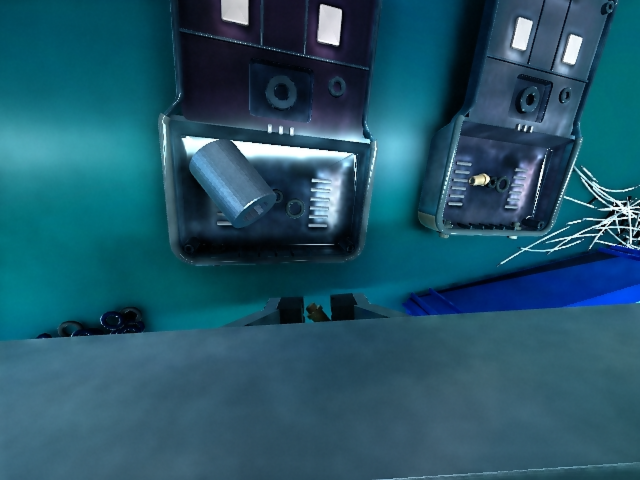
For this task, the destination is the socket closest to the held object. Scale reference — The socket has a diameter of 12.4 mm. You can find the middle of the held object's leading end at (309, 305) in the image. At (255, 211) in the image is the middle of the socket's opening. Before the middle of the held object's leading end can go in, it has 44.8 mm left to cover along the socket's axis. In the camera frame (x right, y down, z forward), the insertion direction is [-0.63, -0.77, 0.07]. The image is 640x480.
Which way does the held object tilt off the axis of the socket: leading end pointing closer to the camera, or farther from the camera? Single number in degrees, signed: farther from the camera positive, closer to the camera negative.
-2.5
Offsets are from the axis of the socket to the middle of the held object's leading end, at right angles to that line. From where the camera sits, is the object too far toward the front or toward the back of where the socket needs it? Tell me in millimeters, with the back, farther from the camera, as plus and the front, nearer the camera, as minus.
+10.3 mm
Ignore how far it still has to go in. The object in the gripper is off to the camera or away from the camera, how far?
Away from the camera, 10.3 mm.
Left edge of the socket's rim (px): (243, 220)
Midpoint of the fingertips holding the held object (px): (317, 310)
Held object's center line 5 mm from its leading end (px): (316, 313)
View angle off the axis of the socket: 71.7 degrees
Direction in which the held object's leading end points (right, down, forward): [-0.64, -0.77, 0.03]
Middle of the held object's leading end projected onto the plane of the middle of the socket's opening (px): (247, 226)
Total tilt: 2.7 degrees
